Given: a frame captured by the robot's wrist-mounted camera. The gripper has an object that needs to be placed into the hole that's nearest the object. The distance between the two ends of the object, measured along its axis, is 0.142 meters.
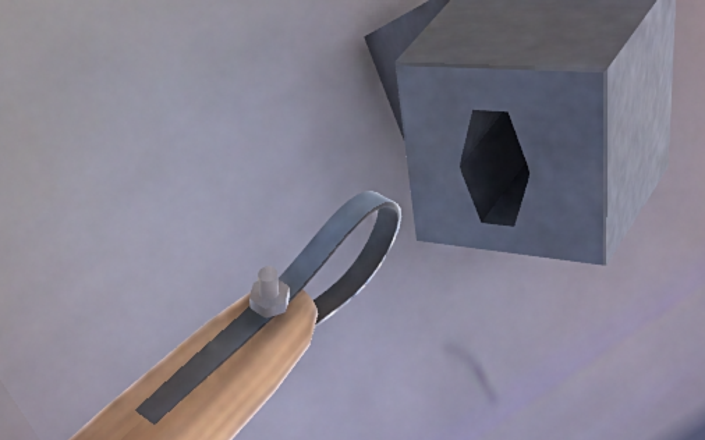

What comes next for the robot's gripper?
Tilt the object's rear end 7 degrees right and 14 degrees closer to the camera, pivoting on its leading end. Move the object 9 mm right and 3 mm farther from the camera. Then slide it straight in.
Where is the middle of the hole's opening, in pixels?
(494, 169)
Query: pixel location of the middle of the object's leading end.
(391, 211)
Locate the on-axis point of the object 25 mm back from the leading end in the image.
(292, 307)
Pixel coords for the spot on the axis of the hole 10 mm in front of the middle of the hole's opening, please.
(470, 201)
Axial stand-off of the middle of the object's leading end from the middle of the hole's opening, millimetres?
26 mm
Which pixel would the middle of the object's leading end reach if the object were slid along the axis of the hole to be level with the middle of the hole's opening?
(457, 129)
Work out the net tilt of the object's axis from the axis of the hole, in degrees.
15
